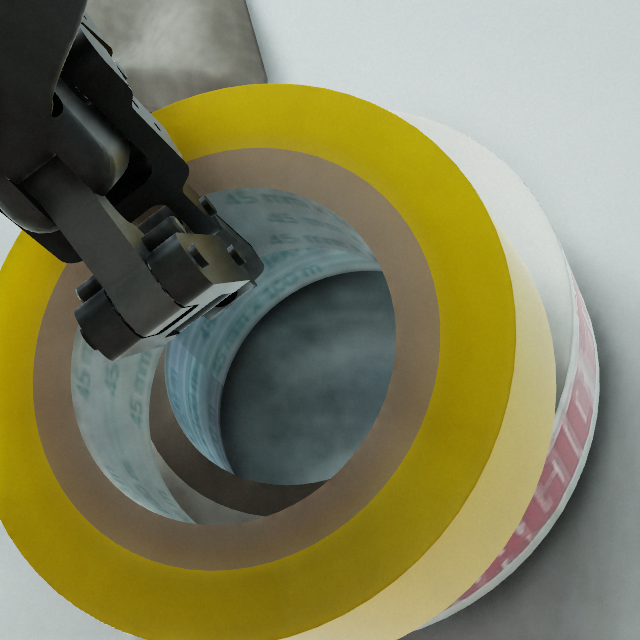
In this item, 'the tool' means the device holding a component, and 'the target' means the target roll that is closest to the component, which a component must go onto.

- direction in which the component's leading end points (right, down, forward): [0.34, 0.29, 0.90]
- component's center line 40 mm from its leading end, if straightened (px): [234, 331]
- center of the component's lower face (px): [293, 397]
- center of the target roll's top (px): [303, 340]
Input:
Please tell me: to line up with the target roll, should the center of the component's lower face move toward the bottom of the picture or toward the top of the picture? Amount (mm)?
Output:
up, 22 mm
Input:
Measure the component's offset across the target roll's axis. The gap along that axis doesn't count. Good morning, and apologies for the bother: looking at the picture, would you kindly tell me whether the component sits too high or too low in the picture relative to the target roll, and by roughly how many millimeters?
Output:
Too low, by 22 mm
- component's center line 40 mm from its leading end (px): [229, 352]
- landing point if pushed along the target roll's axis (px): [313, 419]
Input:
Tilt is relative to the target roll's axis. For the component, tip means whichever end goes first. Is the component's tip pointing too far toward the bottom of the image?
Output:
No
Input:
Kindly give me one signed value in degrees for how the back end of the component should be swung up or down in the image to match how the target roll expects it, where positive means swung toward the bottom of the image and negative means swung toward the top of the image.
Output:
-7°
